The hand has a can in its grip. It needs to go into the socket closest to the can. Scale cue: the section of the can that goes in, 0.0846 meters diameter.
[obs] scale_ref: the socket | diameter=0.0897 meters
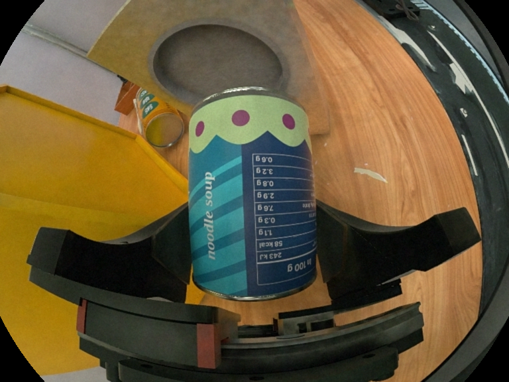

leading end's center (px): (248, 118)
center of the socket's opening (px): (215, 76)
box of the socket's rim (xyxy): [153, 24, 282, 109]
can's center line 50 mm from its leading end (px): (250, 185)
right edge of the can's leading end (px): (301, 121)
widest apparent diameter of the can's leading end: 115 px
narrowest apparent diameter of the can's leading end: 51 px
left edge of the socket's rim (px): (154, 72)
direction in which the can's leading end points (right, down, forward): [-0.04, -1.00, 0.07]
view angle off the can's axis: 65°
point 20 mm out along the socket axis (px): (210, 99)
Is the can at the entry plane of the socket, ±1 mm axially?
no
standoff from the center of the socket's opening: 19 mm
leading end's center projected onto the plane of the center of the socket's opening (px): (251, 97)
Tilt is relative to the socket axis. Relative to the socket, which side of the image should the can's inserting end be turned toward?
Right
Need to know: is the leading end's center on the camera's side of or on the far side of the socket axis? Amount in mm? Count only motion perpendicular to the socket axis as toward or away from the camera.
far side, 19 mm
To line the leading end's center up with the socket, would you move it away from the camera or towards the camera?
towards
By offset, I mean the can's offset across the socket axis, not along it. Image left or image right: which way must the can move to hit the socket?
Image left
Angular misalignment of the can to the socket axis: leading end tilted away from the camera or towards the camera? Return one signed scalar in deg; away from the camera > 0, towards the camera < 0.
-3
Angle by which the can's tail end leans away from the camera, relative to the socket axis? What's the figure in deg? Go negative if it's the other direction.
3
